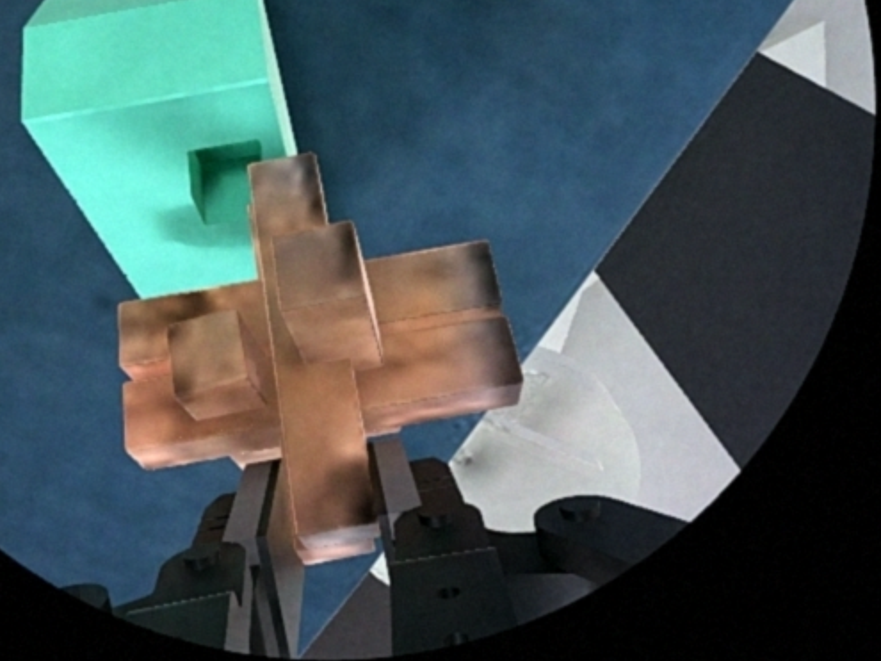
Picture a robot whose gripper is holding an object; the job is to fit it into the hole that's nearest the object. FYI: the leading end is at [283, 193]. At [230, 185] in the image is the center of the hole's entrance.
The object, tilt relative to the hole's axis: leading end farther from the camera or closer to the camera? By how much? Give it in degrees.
farther, 0.8°
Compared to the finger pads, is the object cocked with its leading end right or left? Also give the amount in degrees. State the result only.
right, 0.3°
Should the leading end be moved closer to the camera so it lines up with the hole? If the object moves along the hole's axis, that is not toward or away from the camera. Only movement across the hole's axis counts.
yes
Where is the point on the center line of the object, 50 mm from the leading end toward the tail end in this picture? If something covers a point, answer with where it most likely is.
[316, 419]
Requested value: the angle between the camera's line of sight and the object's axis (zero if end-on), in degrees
57.6°
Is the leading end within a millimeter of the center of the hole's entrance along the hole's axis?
yes
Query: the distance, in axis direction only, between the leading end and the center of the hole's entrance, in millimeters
0 mm
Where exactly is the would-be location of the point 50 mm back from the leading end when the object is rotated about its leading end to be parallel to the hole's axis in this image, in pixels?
[314, 421]
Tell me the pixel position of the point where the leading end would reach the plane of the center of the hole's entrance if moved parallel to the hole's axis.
[283, 192]
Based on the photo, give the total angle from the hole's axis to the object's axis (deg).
1.0°
